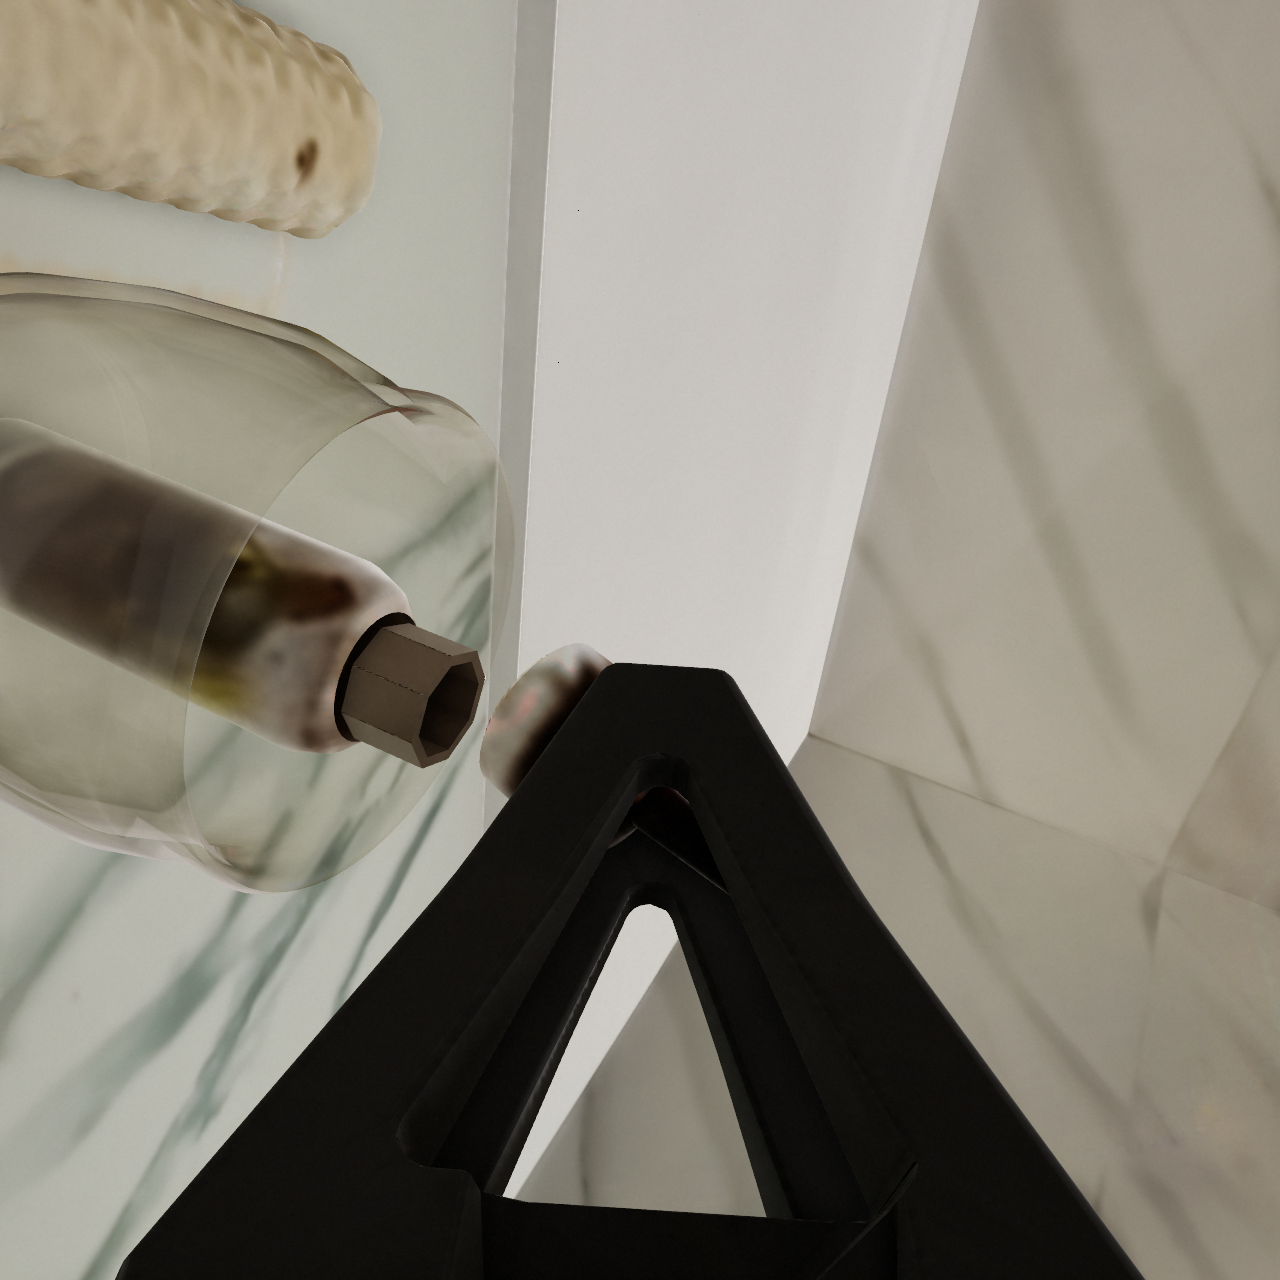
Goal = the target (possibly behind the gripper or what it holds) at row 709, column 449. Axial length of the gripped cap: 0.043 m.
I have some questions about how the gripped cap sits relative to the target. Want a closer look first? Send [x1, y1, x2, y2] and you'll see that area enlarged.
[290, 440, 870, 1020]
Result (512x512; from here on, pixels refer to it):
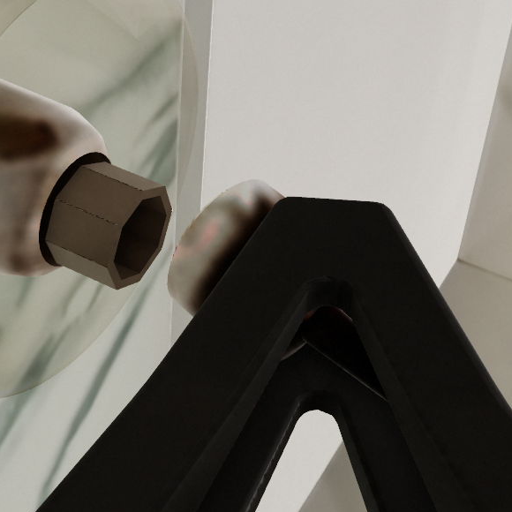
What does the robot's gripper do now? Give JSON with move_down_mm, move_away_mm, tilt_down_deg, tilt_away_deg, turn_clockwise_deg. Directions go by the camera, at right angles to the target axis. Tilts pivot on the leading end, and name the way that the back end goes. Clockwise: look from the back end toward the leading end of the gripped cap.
{"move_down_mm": 4.0, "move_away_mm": -0.5, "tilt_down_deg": -15, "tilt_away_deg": 6, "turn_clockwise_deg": 0}
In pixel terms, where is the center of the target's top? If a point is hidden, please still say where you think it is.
(141, 237)
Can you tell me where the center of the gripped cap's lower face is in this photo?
(216, 237)
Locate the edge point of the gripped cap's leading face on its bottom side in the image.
(172, 297)
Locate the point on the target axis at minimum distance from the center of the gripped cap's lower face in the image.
(203, 263)
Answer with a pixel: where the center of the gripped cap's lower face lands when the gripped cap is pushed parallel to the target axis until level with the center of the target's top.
(154, 211)
